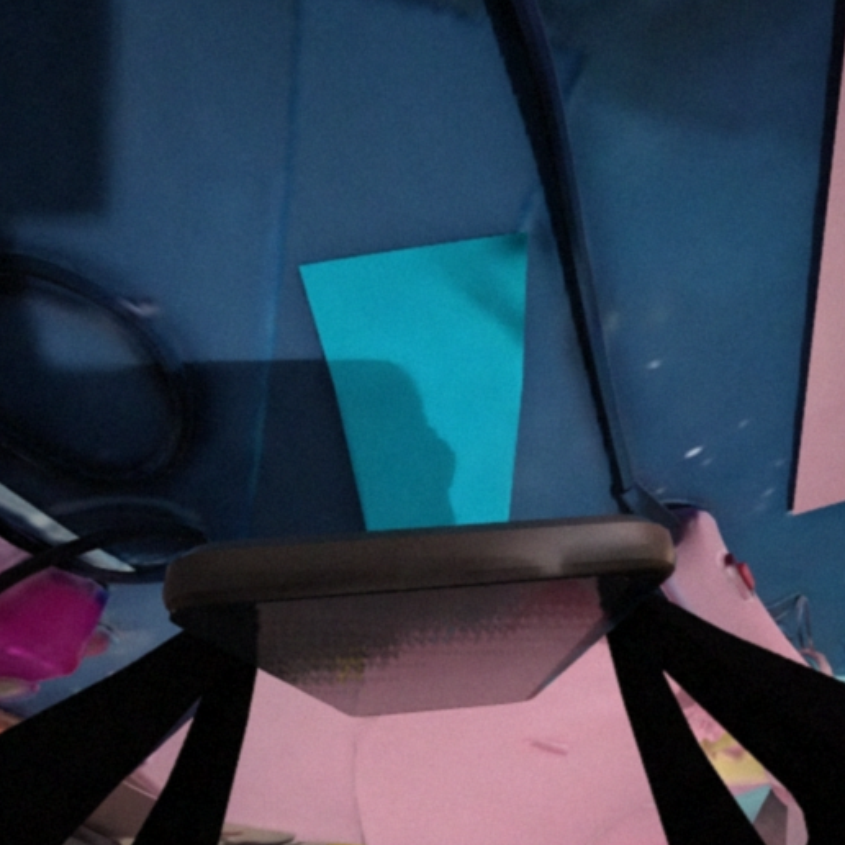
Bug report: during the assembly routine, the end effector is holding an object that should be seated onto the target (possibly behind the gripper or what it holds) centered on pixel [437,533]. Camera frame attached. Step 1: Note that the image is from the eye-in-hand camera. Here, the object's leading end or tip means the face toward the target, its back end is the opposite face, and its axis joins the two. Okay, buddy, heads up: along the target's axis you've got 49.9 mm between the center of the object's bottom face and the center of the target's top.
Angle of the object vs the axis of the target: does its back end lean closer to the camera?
No
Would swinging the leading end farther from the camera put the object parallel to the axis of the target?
Yes
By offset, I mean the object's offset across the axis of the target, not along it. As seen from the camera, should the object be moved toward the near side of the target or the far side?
far
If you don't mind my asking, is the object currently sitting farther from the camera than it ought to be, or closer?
closer
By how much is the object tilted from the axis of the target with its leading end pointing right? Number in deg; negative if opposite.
-1
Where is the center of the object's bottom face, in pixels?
(436, 646)
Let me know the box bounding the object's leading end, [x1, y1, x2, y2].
[152, 502, 681, 696]
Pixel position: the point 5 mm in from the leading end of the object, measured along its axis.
(437, 664)
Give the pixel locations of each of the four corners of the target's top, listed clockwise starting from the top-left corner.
(296, 250), (533, 238), (501, 661), (393, 670)
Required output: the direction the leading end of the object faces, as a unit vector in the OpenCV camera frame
[-0.09, -0.87, 0.48]
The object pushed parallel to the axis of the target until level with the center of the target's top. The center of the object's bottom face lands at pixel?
(429, 517)
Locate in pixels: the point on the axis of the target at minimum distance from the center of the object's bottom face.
(446, 660)
